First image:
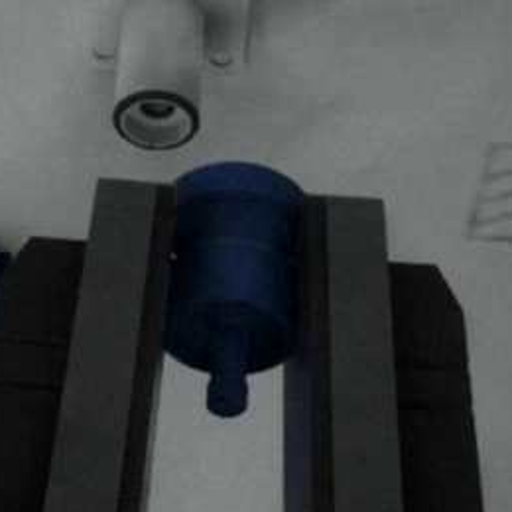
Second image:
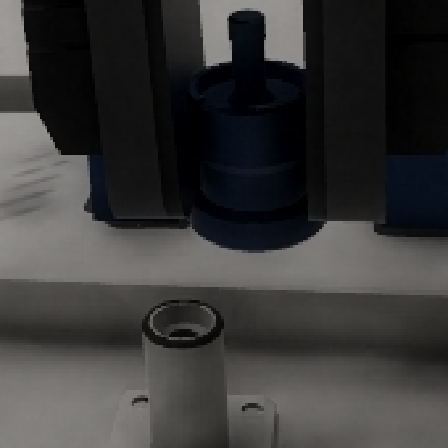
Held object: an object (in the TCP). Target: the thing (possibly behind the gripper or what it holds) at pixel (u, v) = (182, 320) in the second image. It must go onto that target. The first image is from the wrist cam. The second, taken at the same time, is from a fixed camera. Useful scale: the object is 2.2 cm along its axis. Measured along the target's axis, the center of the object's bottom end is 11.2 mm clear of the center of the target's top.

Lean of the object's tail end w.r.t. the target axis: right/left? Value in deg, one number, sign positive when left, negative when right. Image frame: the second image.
1.1
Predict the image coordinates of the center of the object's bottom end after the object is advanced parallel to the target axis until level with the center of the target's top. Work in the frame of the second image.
(261, 314)
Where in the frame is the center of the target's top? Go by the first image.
(156, 123)
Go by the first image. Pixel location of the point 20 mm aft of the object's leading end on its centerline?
(227, 392)
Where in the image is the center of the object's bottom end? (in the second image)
(257, 217)
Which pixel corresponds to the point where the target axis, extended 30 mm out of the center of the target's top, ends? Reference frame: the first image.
(137, 386)
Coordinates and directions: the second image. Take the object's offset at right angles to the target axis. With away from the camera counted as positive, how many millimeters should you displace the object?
-1 mm
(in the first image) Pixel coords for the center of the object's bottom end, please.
(236, 205)
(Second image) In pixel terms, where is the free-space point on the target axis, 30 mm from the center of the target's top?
(165, 48)
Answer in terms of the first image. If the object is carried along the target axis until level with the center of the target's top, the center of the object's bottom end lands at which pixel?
(238, 116)
